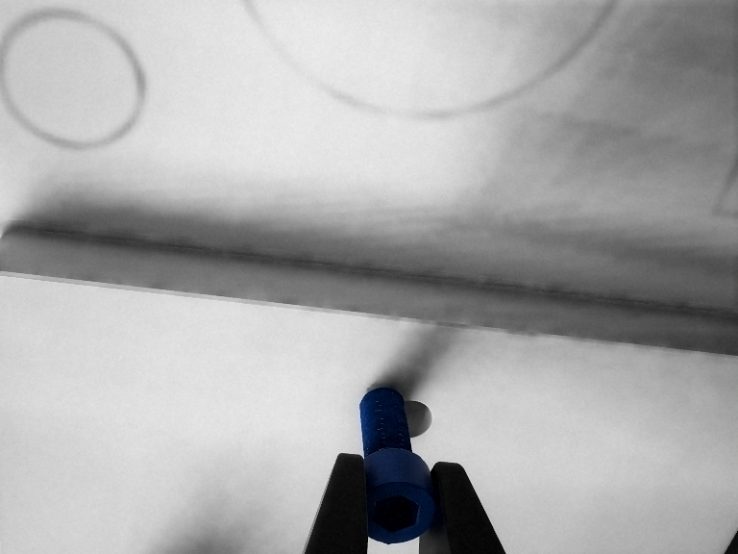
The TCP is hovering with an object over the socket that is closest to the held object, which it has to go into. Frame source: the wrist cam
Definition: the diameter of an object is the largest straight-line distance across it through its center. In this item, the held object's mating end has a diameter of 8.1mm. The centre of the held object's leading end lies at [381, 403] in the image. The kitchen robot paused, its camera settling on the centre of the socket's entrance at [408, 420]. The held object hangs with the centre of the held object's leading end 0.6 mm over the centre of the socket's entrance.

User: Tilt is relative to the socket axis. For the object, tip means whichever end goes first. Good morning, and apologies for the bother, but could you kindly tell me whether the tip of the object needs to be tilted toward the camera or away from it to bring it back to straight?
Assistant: Toward
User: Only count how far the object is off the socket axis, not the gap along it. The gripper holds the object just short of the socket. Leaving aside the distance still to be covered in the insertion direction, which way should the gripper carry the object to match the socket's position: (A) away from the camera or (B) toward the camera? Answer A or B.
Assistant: A
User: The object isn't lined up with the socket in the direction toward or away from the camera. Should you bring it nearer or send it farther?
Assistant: Farther
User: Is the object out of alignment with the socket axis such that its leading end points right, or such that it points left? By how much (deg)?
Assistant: 1 degree left
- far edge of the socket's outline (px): [409, 438]
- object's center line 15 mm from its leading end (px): [388, 457]
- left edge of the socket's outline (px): [383, 422]
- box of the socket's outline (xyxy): [383, 401, 432, 437]
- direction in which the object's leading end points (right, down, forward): [-0.06, -0.46, 0.88]
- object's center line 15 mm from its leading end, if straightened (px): [387, 463]
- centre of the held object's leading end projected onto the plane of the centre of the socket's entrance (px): [381, 401]
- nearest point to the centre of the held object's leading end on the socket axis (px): [408, 422]
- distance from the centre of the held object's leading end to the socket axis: 6.7 mm
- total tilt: 5 degrees
